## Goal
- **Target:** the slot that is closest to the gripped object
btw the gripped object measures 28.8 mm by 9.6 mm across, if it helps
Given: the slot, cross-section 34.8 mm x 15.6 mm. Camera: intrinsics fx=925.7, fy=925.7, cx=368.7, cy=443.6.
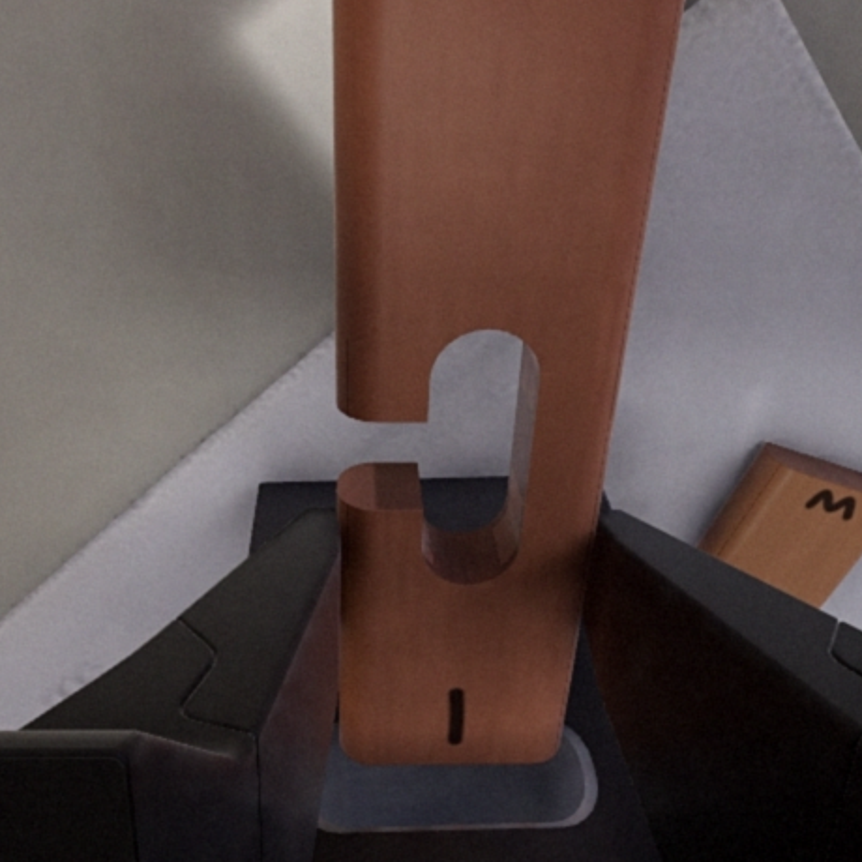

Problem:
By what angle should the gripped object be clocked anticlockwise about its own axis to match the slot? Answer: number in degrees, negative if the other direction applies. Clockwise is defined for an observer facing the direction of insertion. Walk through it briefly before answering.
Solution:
Across its leading end, its midline runs from (340, 735) to (557, 733)
Matched to the slot, that would run from (340, 735) to (557, 734)
So it's rolled about 0°
=> 0
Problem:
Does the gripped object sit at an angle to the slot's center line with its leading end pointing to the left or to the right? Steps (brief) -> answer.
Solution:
Leading end at (449, 734)
50 mm back along its center line: (475, 397)
If it were straight, that would be at (462, 399)
The difference has a component of 13.5 px to the right
At about 9.76 px/mm, that's 13.5 / 9.76 = 1.4 mm
Its rear end leans asin(1.4 / 50) = 2° that way, so its leading end points to the left
=> Left
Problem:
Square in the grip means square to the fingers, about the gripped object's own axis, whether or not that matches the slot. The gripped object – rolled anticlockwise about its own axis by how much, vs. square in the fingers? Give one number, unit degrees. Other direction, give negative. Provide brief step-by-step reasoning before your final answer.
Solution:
Across its leading end, its midline runs from (340, 735) to (557, 733)
Square in the fingers, that would run from (340, 735) to (557, 734)
So it's rolled about 0°
=> 0
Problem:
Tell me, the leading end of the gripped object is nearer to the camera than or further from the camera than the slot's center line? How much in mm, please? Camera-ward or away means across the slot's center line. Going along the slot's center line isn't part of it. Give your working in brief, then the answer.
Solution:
Leading end at (449, 734), slot at (445, 771)
Gap along the axis ≈ 1.0 mm
Pushed straight in, it lands at (449, 739)
Its miss has a component of 31.8 px further from the camera
Scale that way ≈ 6.24 px/mm
Offset = 31.8 / 6.24 = 5.1 mm
=> 5.1 mm further
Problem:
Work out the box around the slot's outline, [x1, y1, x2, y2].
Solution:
[307, 721, 585, 827]
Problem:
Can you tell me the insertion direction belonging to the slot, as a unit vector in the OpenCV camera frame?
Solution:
[0.02, 0.85, 0.52]
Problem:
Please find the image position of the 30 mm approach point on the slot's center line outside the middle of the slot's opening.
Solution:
(451, 589)
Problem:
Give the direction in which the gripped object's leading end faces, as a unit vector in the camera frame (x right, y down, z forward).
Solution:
[-0.01, 0.86, 0.51]
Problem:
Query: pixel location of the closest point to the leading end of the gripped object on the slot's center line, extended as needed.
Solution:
(445, 766)
